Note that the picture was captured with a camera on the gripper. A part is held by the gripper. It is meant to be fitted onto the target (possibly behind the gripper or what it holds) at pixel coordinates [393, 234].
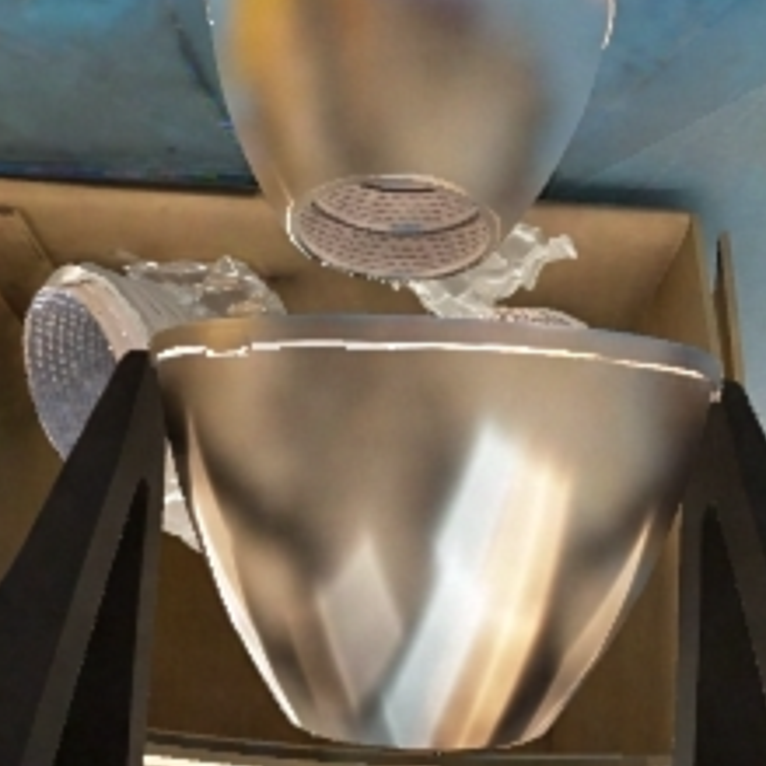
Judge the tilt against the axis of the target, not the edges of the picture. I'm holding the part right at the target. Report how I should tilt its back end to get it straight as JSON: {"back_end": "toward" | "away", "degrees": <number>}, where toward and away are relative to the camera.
{"back_end": "toward", "degrees": 14}

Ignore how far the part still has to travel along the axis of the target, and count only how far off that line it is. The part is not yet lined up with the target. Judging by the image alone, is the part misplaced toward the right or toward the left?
Toward the right

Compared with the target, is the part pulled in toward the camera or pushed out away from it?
Pulled in

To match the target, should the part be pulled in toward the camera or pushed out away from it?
Pushed out

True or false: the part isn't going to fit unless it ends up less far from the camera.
False
